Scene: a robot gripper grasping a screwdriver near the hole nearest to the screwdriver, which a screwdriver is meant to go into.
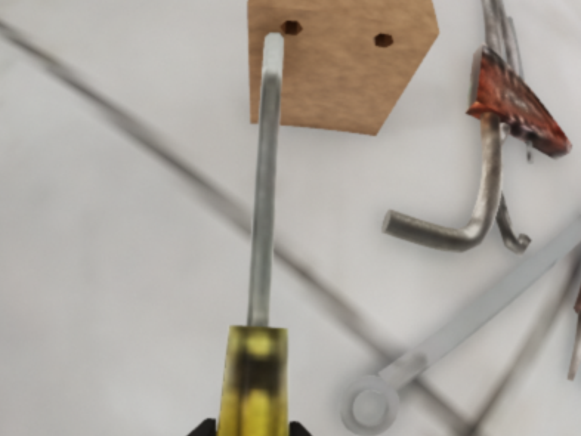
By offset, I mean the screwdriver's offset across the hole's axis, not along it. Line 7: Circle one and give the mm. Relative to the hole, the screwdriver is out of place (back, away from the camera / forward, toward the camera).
Back, away from the camera, 3.7 mm
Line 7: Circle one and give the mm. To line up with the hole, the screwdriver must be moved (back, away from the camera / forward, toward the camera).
Forward, toward the camera, 3.7 mm
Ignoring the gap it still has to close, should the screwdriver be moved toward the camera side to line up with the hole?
Yes
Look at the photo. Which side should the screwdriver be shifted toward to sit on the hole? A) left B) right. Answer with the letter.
B
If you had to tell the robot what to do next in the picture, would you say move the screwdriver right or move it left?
I'd say move it right.
